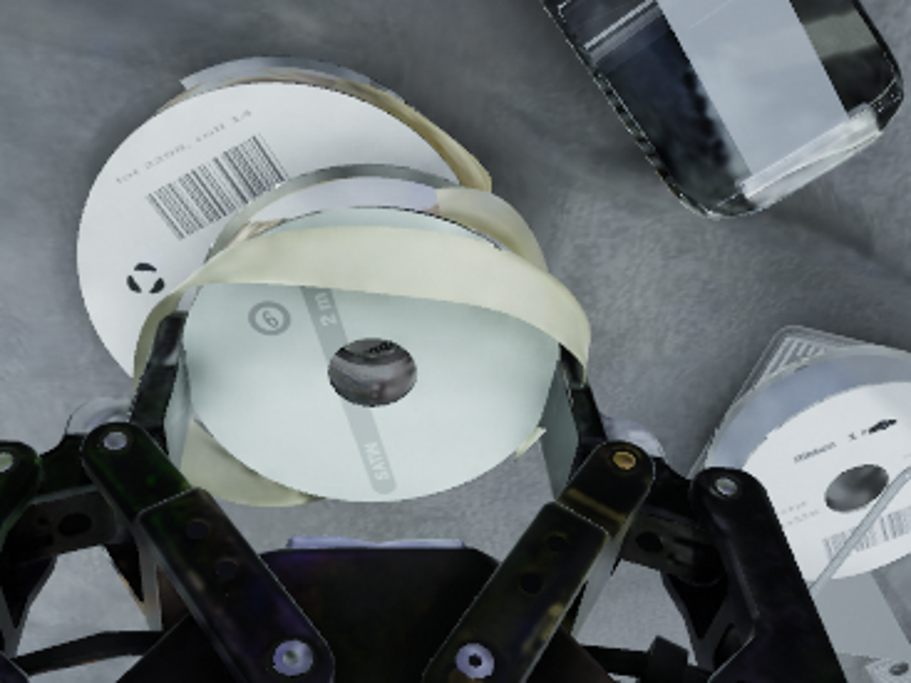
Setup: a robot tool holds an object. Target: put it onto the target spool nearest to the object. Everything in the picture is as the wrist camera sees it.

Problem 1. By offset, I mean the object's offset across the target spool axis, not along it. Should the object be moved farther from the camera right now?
No

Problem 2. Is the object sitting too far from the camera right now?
Yes

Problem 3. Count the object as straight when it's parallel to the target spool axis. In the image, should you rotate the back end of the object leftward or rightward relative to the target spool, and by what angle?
Rightward, 3°

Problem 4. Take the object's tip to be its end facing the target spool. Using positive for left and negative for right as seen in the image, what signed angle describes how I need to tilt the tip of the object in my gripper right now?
3°

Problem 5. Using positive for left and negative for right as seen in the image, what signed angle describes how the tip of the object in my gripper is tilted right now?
-3°

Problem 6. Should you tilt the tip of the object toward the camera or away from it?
away

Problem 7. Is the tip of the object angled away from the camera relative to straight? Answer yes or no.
no

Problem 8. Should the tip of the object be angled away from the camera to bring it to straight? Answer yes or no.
yes

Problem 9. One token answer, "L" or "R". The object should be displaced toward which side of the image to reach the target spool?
L

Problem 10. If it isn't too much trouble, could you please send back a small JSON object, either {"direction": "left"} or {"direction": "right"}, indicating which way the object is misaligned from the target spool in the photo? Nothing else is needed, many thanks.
{"direction": "right"}

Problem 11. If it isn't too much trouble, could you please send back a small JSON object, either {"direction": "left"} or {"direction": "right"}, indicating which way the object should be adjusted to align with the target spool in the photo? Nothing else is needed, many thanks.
{"direction": "left"}
